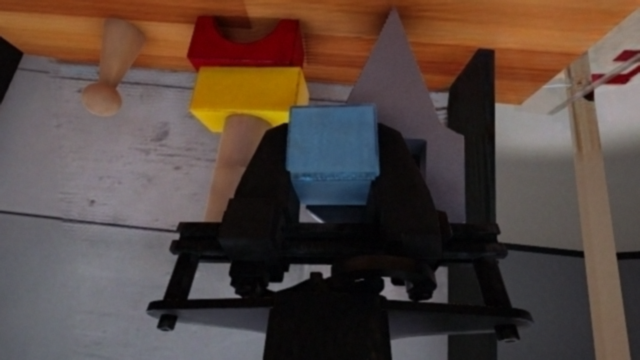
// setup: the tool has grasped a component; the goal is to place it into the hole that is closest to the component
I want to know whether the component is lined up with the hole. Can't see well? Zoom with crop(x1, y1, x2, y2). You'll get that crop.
crop(220, 50, 480, 310)
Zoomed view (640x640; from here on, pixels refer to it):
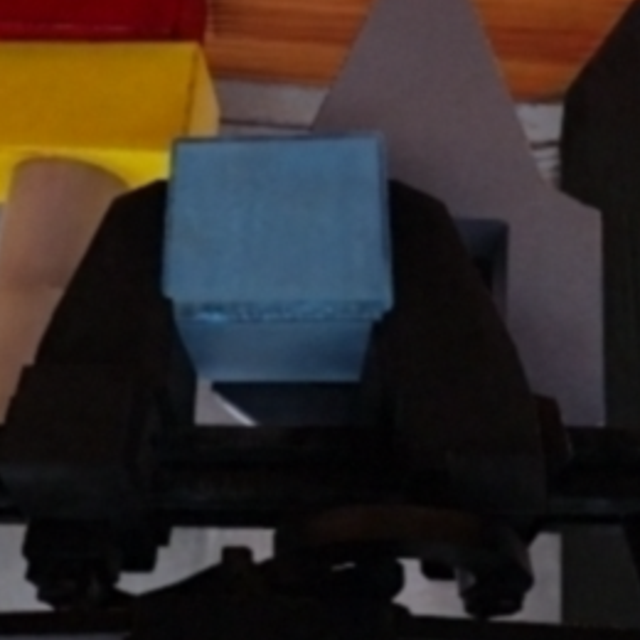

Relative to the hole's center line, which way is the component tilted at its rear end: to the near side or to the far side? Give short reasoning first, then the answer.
Leading end at x=282, y=303
20 mm back along its center line: x=277, y=250
If it were straight, that would be at x=266, y=260
The difference has a component of 9.1 px to the far side
At about 6.34 px/mm, that's 9.1 / 6.34 = 1.4 mm
Its rear end leans asin(1.4 / 20) = 4° that way, so its leading end points to the near side
Answer: Far side

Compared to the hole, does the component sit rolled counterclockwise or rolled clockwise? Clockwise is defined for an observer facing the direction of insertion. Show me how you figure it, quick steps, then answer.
Across its leading end, its midline runs from x=194, y=304 to x=371, y=302
Matched to the hole, that would run from x=195, y=295 to x=371, y=310
So it's rolled about 6° counterclockwise
Answer: Counterclockwise
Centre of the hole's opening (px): x=404, y=301
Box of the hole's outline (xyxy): [298, 212, 508, 402]
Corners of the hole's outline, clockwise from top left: x=315, y=212, x=508, y=219, x=505, y=402, x=298, y=385
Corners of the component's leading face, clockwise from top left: x=198, y=230, x=368, y=227, x=374, y=383, x=190, y=383
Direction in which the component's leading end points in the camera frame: [0.08, 0.37, 0.93]
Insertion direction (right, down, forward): [0.16, 0.29, 0.94]
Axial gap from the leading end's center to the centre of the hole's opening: 6.0 mm
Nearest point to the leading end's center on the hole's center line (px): x=406, y=290
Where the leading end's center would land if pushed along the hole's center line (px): x=285, y=313
